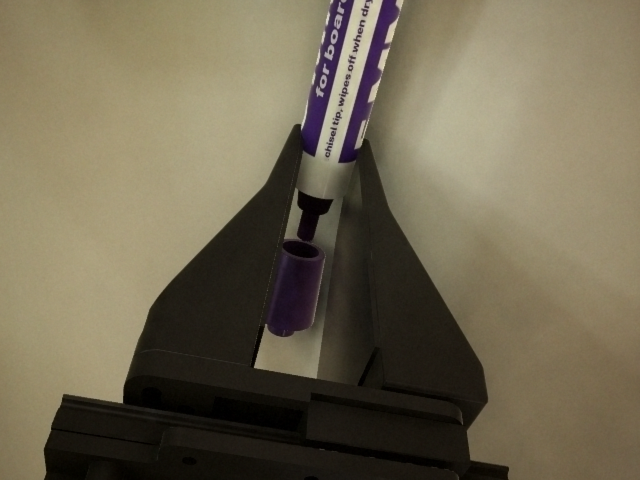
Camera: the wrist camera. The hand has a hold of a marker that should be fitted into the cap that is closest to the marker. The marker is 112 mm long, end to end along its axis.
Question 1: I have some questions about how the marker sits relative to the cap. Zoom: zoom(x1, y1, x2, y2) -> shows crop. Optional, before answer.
zoom(200, 150, 360, 310)
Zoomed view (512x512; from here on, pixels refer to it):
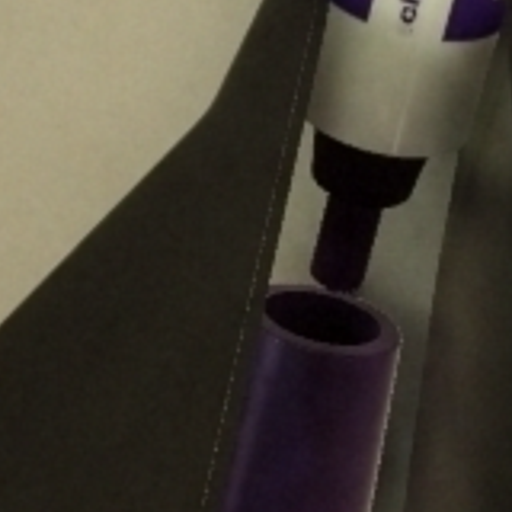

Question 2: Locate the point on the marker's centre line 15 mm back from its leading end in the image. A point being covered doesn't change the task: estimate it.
(369, 151)

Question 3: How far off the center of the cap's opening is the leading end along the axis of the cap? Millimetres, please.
4.0 mm

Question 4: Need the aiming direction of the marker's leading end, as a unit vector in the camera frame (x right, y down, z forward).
[-0.23, 0.82, 0.52]

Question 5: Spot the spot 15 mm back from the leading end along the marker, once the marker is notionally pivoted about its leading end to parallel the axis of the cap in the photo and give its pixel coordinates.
(370, 139)

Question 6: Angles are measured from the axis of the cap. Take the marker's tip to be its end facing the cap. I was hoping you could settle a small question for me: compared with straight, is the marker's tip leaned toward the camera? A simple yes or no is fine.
No

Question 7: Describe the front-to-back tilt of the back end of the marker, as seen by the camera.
Leaning toward the camera

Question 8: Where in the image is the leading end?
(331, 293)

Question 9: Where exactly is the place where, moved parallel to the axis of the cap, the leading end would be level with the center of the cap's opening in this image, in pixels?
(322, 332)

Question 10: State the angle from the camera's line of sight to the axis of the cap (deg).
67

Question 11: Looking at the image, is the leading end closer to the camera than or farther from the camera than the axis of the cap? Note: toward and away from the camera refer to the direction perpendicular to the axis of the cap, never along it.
Closer

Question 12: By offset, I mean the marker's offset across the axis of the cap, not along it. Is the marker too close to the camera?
Yes.

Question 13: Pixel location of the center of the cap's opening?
(322, 317)
